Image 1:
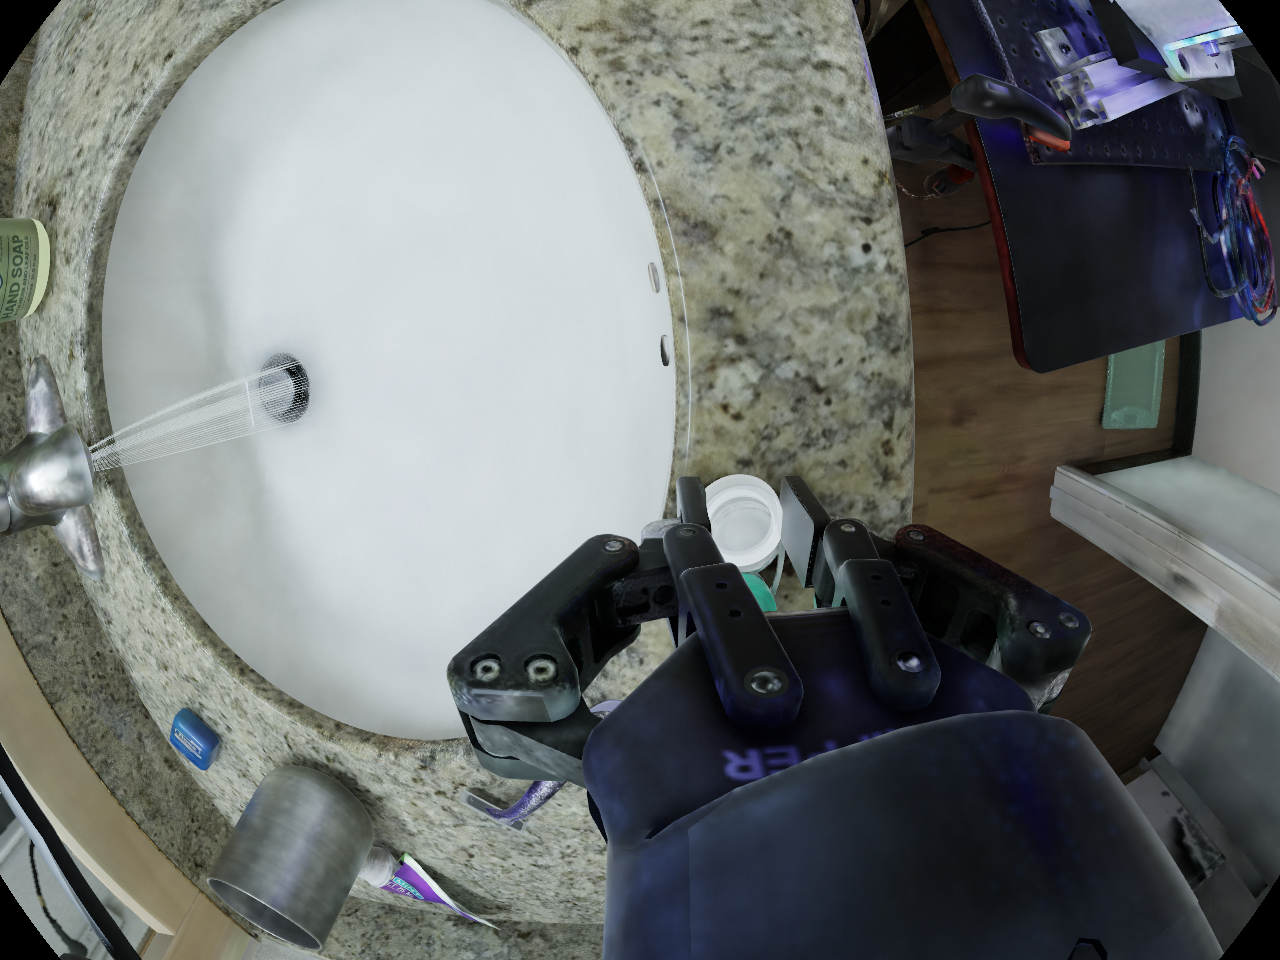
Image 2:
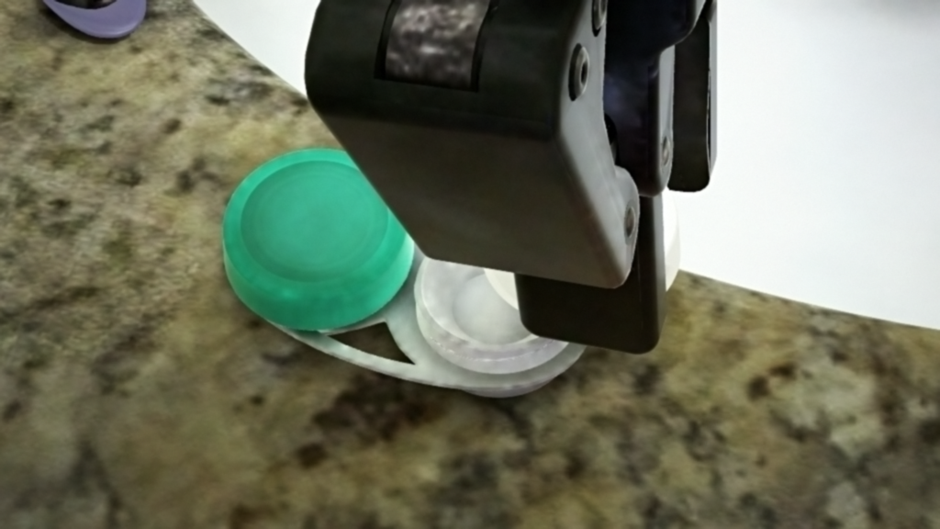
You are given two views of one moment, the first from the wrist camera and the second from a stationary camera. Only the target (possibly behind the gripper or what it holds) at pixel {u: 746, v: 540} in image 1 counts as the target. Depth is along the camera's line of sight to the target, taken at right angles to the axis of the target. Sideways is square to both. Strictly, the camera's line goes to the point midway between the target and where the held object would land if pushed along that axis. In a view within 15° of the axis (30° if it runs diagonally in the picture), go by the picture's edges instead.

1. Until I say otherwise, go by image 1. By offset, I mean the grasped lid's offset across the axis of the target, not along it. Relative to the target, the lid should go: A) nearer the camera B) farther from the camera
B
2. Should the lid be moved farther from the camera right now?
Yes
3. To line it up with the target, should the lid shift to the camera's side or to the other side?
the other side
